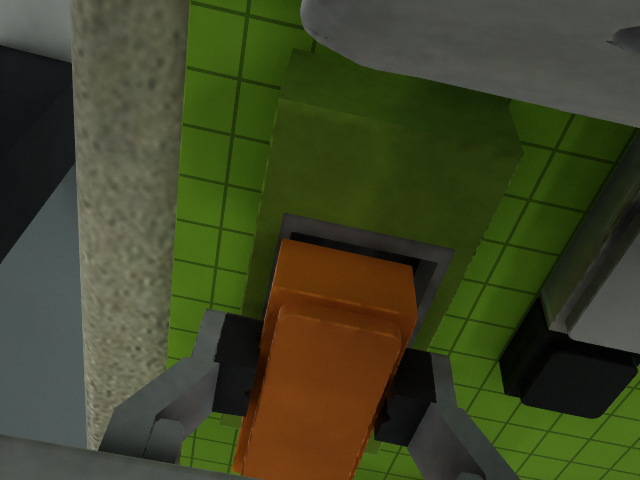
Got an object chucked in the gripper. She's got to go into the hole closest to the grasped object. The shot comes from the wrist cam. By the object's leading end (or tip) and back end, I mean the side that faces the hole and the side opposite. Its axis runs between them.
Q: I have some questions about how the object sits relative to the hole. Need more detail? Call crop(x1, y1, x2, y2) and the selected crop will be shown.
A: crop(180, 110, 530, 460)
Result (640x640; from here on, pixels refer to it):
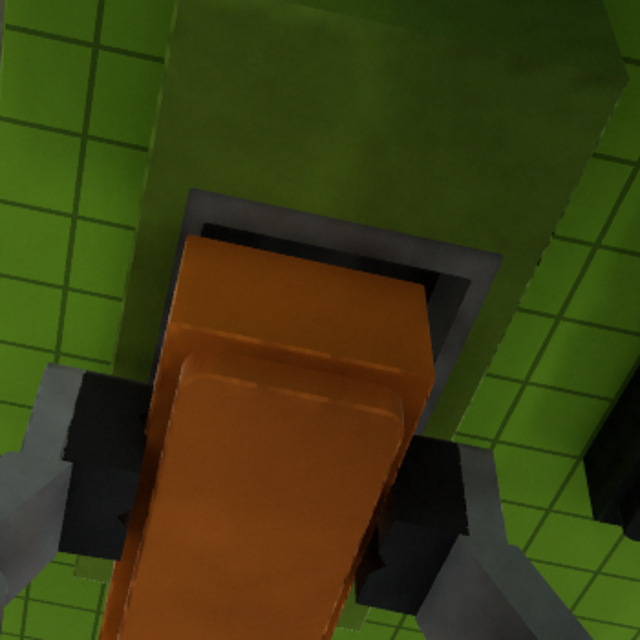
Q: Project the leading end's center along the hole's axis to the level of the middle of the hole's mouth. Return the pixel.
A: (257, 406)
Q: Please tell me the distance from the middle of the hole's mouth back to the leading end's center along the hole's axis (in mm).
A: 5.6 mm
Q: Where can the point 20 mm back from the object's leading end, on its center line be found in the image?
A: (245, 541)
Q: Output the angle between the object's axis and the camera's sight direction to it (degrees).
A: 42.9 degrees
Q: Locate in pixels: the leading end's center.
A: (254, 435)
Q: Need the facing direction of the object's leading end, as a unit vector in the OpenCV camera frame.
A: [0.06, -0.54, 0.84]
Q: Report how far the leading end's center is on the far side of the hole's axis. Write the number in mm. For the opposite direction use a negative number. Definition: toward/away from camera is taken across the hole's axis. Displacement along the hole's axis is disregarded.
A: -2.3
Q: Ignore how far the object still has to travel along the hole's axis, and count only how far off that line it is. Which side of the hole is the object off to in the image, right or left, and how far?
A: Left, 3.8 mm
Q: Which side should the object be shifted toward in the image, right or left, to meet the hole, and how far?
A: Right, 3.8 mm
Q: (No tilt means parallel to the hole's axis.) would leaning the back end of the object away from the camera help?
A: yes
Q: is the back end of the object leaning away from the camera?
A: no
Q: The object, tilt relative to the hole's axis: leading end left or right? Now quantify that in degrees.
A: Left, 1.1 degrees
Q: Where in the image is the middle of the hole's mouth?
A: (282, 420)
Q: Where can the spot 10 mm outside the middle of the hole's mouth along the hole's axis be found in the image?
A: (278, 472)
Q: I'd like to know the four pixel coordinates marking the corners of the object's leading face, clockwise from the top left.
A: (187, 232), (425, 284), (308, 597), (114, 559)
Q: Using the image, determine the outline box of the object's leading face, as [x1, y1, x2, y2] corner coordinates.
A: [114, 232, 425, 597]
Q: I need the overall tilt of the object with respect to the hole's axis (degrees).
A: 6.4 degrees
